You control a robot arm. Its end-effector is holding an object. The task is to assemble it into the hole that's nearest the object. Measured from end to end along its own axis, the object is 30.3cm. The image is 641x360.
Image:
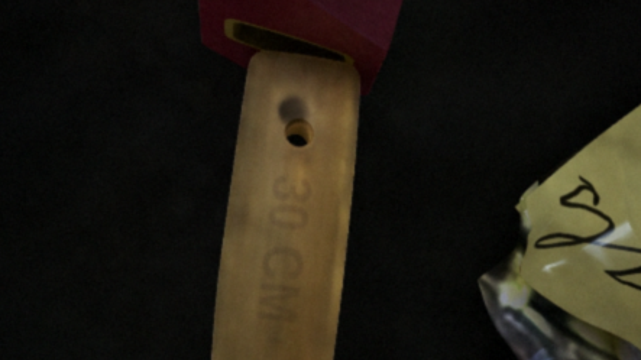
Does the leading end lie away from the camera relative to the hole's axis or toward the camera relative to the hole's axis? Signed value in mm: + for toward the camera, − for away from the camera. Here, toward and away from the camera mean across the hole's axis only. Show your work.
Leading end at (305, 61), hole at (288, 47)
Gap along the axis ≈ 1.3 mm
Pushed straight in, it lands at (306, 56)
Its miss has a component of 2.3 px away from the camera
Scale that way ≈ 1.97 px/mm
Offset = 2.3 / 1.97 = 1.2 mm
=> -1.2

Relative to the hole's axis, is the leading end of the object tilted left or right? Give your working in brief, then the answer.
Leading end at (305, 61)
50 mm back along its center line: (278, 277)
If it were straight, that would be at (238, 269)
The difference has a component of 40.7 px right
At about 4.84 px/mm, that's 40.7 / 4.84 = 8.4 mm
Its tail end leans asin(8.4 / 50) = 10° that way, so its leading end points left
=> left
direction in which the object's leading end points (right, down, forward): [0.10, -0.94, 0.32]
